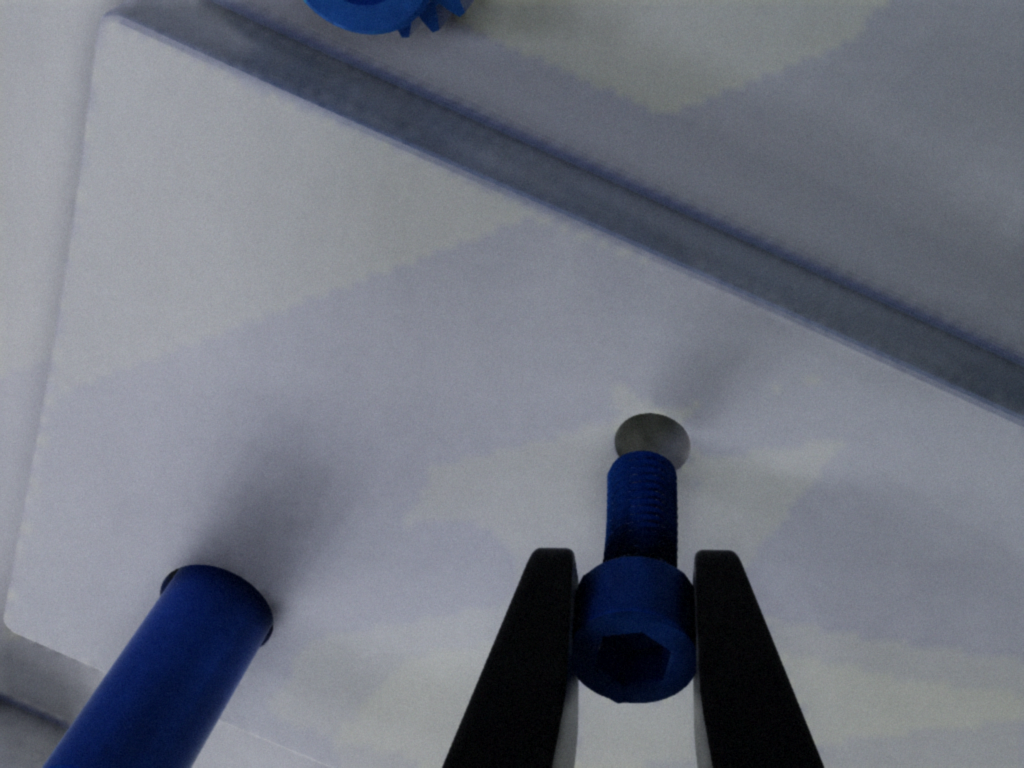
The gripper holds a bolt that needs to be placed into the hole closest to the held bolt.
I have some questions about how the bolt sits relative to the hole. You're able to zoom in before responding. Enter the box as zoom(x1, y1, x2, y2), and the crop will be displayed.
zoom(410, 320, 820, 730)
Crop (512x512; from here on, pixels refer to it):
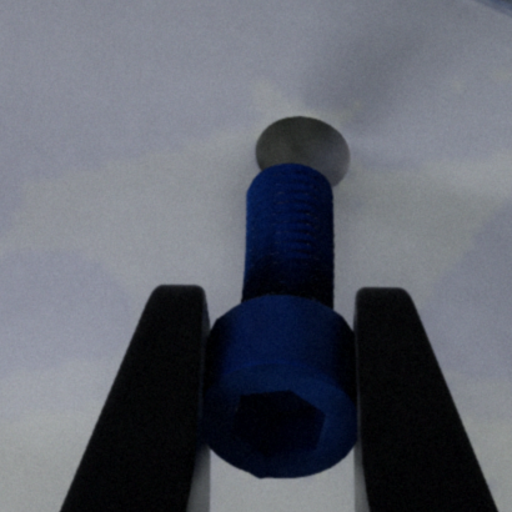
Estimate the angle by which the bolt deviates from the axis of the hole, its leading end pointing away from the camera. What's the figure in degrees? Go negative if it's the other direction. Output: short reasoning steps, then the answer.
If it were straight, the bolt would be seen about 38° from end-on
It's seen about 38° from end-on
Its tail end leans 38 - 38 = 0°
So: 0
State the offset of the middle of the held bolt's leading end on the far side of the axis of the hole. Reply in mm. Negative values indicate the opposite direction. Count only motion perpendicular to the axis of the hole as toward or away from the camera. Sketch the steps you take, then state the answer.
Leading end at (290, 193), hole at (302, 156)
Gap along the axis ≈ 6.8 mm
Pushed straight in, it lands at (298, 150)
Its miss has a component of 5.1 px closer to the camera
Scale that way ≈ 8.51 px/mm
Offset = 5.1 / 8.51 = 0.6 mm
So: -0.6
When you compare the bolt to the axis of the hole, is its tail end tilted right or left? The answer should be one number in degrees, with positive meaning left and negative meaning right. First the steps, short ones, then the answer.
Leading end at (290, 193)
20 mm back along its center line: (283, 348)
If it were straight, that would be at (259, 342)
The difference has a component of 24.6 px right
At about 12.59 px/mm, that's 24.6 / 12.59 = 2.0 mm
Its tail end leans asin(2.0 / 20) = 6° that way, so its leading end points left
So: -6
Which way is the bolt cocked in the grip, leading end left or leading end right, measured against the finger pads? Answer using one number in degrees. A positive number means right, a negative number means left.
1
